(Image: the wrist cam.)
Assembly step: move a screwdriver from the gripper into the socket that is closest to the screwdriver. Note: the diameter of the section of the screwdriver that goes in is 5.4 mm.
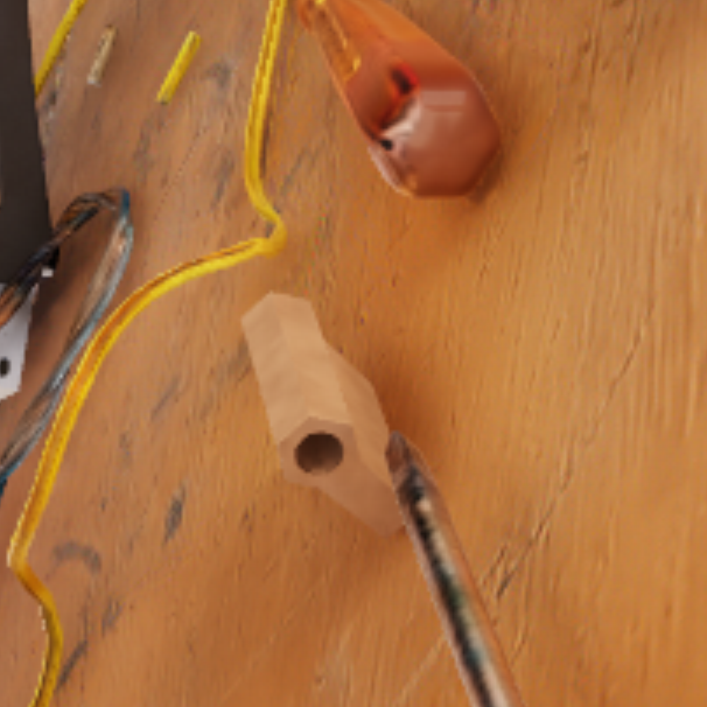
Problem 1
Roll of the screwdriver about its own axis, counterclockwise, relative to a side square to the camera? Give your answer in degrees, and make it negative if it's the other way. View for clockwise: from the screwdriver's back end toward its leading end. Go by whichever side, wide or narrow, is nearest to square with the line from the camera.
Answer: +25
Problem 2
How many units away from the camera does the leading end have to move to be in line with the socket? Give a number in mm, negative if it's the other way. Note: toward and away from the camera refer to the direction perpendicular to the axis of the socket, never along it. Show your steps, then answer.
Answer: Leading end at (395, 433), socket at (319, 453)
Gap along the axis ≈ 10.9 mm
Pushed straight in, it lands at (379, 392)
Its miss has a component of 39.4 px closer to the camera
Scale that way ≈ 6.63 px/mm
Offset = 39.4 / 6.63 = 5.9 mm
Answer: +5.9
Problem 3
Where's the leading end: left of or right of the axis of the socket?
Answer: right
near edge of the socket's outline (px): (312, 433)
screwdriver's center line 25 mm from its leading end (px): (436, 540)
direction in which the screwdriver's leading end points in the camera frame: [-0.25, -0.57, 0.78]
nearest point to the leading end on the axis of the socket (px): (332, 496)
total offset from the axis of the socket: 11.7 mm
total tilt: 1°
